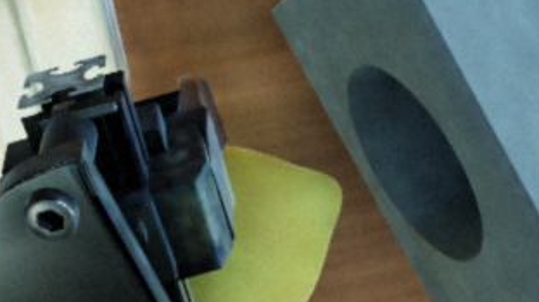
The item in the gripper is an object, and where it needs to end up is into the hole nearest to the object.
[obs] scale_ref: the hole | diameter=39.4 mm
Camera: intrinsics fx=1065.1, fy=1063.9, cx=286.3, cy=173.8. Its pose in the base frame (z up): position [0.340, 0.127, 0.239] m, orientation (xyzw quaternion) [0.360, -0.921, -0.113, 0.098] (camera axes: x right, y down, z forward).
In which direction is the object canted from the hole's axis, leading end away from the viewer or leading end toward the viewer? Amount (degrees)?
Toward, 11°
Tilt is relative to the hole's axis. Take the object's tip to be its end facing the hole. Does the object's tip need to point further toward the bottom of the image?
No
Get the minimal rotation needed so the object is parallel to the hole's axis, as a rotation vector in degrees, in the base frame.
[11, -4, 0]
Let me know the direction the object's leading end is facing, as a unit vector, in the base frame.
[-0.37, -0.92, -0.09]
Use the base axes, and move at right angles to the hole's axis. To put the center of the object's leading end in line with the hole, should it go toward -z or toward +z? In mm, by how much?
+z, 3.5 mm
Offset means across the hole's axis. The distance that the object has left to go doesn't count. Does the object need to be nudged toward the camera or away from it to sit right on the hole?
Toward it
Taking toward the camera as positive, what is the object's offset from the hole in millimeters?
-2.7 mm
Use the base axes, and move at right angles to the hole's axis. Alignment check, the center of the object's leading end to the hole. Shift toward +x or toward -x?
-x
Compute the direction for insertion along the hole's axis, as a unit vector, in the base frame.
[-0.36, -0.89, -0.29]
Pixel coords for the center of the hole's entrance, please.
x=411, y=165
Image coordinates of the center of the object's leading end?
x=340, y=186
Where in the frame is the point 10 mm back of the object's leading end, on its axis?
x=289, y=212
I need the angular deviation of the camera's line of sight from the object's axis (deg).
84°
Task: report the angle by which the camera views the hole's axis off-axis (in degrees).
69°
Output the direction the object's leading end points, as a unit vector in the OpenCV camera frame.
[0.89, -0.45, 0.06]
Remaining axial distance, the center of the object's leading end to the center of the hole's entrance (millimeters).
12.4 mm
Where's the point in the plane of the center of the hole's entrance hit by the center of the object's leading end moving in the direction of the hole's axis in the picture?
x=397, y=152
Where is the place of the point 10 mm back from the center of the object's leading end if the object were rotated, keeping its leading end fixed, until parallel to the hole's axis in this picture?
x=292, y=214
